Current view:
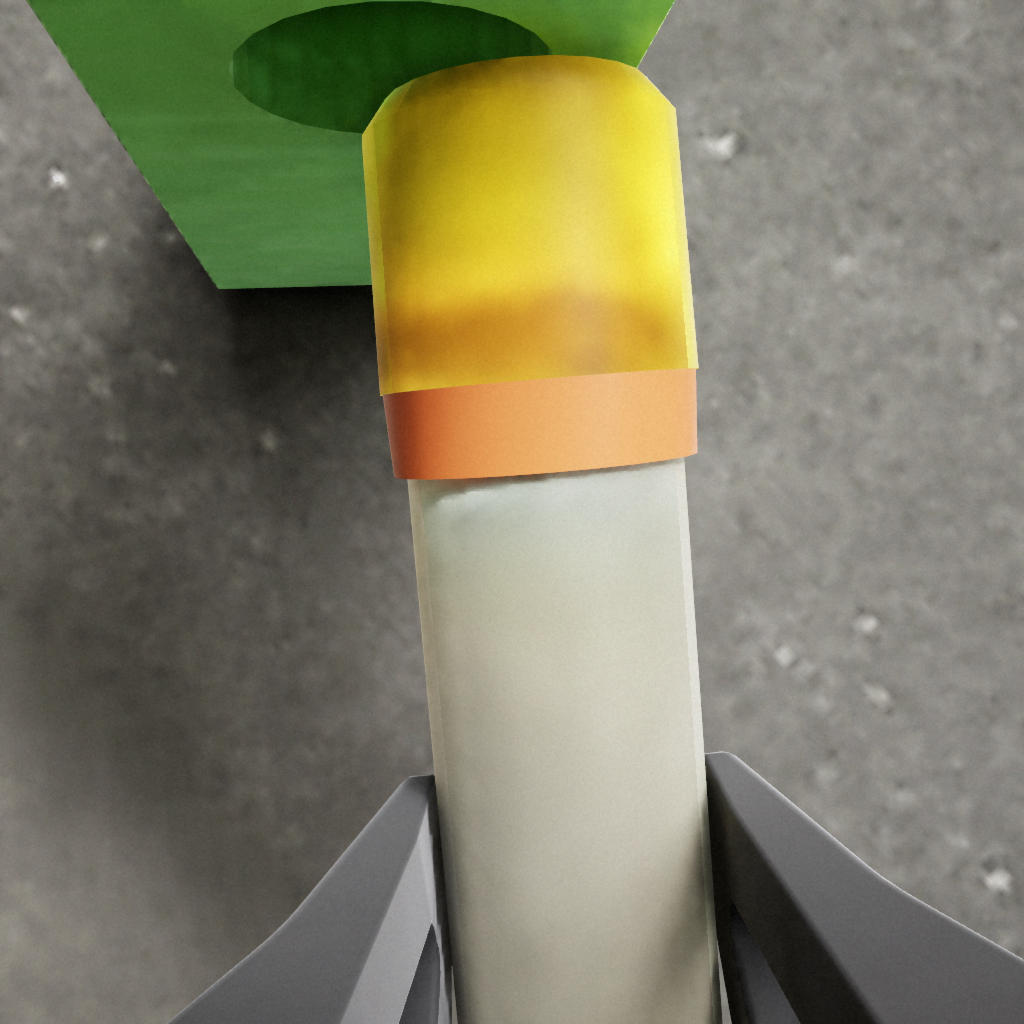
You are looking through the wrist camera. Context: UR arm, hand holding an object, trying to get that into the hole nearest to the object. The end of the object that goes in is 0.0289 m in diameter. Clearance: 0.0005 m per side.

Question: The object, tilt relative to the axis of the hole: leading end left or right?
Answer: left
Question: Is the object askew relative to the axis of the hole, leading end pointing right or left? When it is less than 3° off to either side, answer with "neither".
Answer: neither
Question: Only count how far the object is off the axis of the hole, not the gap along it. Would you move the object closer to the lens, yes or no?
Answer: No
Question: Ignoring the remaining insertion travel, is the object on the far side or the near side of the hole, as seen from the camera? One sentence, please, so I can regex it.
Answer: It is on the near side.
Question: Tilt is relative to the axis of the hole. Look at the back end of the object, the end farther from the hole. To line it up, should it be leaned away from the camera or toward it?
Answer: Toward it
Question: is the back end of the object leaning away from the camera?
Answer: yes
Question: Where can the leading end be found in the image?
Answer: (515, 98)
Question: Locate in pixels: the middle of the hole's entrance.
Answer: (395, 77)
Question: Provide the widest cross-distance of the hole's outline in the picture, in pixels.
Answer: 328 px
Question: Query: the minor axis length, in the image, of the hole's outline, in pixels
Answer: 133 px
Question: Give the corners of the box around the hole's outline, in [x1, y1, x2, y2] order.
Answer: [228, 1, 556, 134]
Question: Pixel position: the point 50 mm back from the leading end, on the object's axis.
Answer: (559, 643)
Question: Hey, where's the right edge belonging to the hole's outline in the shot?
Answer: (555, 70)
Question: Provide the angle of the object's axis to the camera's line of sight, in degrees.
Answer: 75°
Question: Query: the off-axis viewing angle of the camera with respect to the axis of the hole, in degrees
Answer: 68°
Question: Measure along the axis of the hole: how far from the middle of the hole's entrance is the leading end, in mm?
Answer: 4.1 mm
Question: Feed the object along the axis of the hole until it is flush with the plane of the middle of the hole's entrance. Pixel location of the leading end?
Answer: (513, 52)
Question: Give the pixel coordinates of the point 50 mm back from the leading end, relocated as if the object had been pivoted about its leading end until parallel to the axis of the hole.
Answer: (545, 654)
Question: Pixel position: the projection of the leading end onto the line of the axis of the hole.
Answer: (397, 121)
